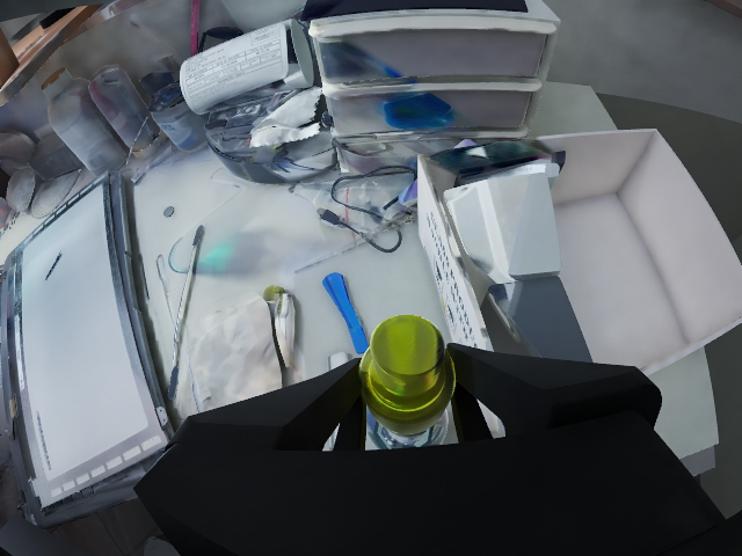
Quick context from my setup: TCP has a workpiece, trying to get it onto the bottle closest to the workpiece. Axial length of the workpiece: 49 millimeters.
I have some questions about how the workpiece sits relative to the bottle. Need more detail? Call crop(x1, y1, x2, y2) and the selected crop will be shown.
crop(320, 310, 490, 480)
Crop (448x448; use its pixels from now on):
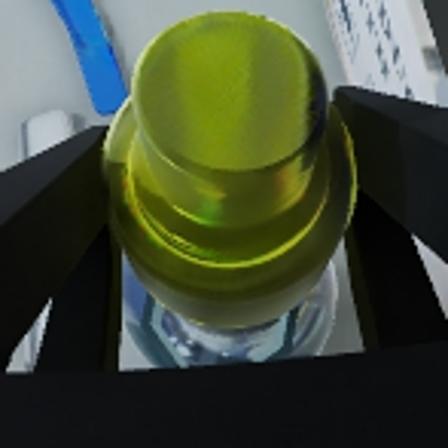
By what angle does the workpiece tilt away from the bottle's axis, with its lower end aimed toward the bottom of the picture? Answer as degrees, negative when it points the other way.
6
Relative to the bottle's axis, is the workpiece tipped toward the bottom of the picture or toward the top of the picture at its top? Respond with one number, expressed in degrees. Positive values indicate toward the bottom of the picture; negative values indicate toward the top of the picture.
-6
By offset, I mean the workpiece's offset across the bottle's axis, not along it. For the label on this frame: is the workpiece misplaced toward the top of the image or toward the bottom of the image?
Top
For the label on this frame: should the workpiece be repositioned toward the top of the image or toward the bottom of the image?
Bottom
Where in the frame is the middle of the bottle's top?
(222, 309)
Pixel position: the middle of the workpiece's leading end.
(227, 221)
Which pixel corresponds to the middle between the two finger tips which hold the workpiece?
(225, 153)
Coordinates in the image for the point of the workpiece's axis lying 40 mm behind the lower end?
(229, 125)
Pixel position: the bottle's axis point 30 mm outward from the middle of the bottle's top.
(221, 302)
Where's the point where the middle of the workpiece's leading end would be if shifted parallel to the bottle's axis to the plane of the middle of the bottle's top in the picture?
(227, 233)
